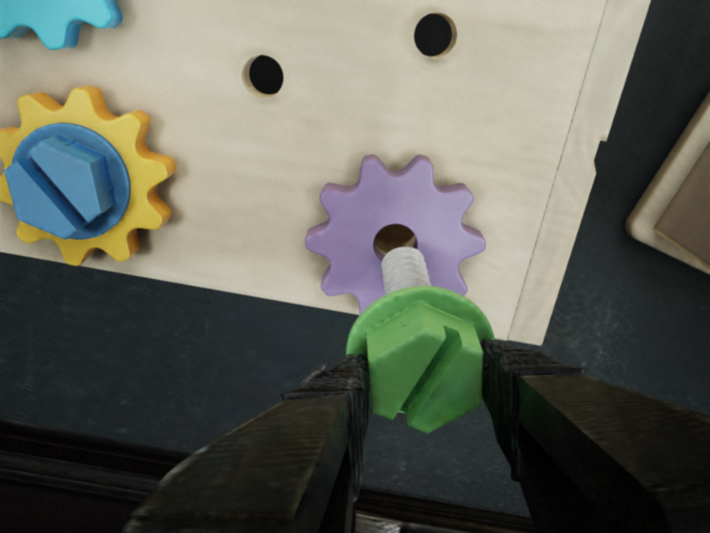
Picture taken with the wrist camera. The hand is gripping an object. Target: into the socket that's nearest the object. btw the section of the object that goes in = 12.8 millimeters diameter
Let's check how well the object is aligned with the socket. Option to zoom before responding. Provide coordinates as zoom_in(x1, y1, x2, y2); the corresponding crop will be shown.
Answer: zoom_in(320, 190, 500, 370)
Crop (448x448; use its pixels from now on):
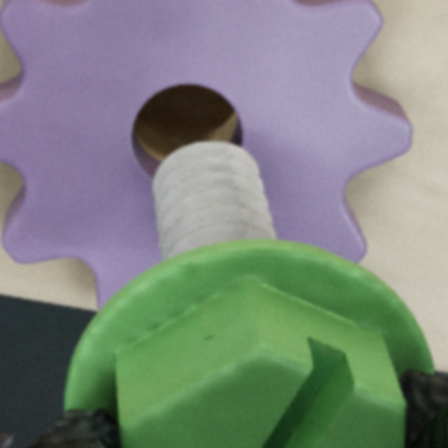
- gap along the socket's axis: 4 mm
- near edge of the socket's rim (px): (179, 85)
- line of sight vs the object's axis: 27°
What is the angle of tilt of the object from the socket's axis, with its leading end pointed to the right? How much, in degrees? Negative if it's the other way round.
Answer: -1
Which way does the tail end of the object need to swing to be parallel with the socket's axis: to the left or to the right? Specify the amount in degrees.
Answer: 1° left
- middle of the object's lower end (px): (211, 177)
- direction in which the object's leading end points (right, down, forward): [-0.02, -0.45, 0.89]
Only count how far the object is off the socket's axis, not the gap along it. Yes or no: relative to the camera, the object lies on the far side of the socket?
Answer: Yes
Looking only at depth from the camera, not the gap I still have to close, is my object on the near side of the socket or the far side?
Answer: It's on the far side.
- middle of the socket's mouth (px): (186, 137)
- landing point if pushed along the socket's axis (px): (209, 165)
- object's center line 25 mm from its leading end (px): (232, 283)
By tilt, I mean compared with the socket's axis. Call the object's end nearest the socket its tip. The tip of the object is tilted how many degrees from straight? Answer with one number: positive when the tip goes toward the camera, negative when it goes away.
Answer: +7°
